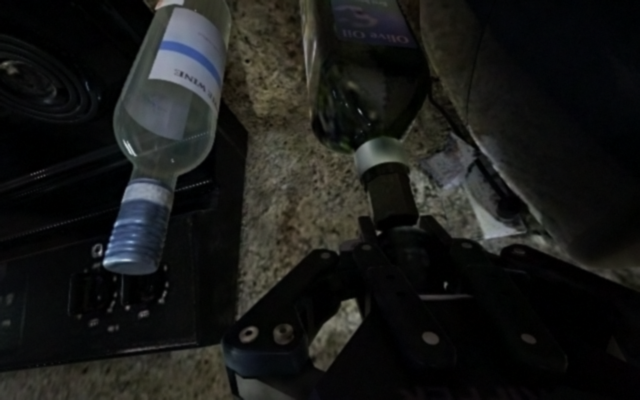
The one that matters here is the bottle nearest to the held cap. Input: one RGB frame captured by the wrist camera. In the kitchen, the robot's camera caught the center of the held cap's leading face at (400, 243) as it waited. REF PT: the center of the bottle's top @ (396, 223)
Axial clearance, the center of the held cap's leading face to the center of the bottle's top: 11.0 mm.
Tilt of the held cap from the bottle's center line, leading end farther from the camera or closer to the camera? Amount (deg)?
farther, 13 deg

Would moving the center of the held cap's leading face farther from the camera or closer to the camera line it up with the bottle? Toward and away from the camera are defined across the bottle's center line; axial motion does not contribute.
closer

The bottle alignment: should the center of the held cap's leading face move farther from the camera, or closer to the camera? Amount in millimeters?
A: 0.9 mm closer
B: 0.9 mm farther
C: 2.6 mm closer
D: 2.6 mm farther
C
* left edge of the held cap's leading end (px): (372, 248)
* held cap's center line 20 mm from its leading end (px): (408, 277)
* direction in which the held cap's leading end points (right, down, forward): [0.01, -0.74, 0.68]
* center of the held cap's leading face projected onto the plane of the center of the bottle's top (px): (396, 225)
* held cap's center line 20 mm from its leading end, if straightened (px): (409, 280)
